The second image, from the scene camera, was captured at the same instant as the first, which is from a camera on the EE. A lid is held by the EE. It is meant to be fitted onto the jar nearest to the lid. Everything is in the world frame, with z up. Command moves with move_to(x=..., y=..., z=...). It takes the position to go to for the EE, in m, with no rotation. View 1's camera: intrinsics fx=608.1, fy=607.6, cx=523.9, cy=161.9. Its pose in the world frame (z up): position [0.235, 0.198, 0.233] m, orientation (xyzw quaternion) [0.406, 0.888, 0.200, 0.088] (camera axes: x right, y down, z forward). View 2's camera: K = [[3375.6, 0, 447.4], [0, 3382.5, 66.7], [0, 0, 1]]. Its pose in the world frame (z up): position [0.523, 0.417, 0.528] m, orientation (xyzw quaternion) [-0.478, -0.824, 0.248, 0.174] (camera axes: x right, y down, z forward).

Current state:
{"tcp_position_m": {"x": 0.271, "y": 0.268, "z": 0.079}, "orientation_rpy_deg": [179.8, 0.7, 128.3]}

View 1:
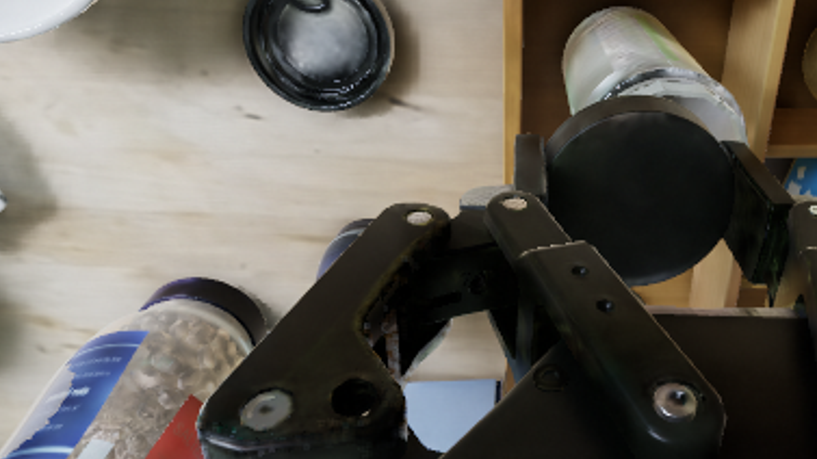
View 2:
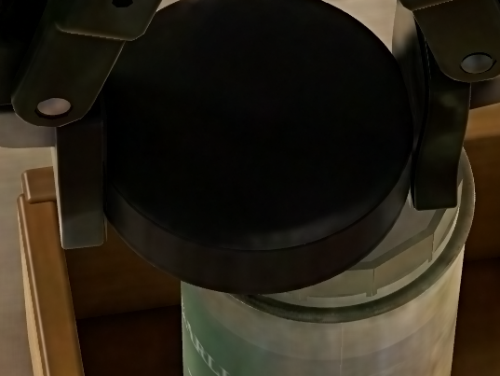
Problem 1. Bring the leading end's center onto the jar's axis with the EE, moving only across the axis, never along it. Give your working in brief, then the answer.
Now at {"x": 0.271, "y": 0.268, "z": 0.079}
Move by {"x": -0.010, "y": 0.008, "z": 0.000}
x: 0.271 - 0.010 = 0.261
y: 0.268 + 0.008 = 0.276
z: 0.079 + 0.000 = 0.079
Final answer: move_to(x=0.261, y=0.276, z=0.079)
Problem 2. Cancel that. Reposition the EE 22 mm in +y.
move_to(x=0.271, y=0.290, z=0.079)
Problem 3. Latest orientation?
[179.8, 0.7, 128.3]
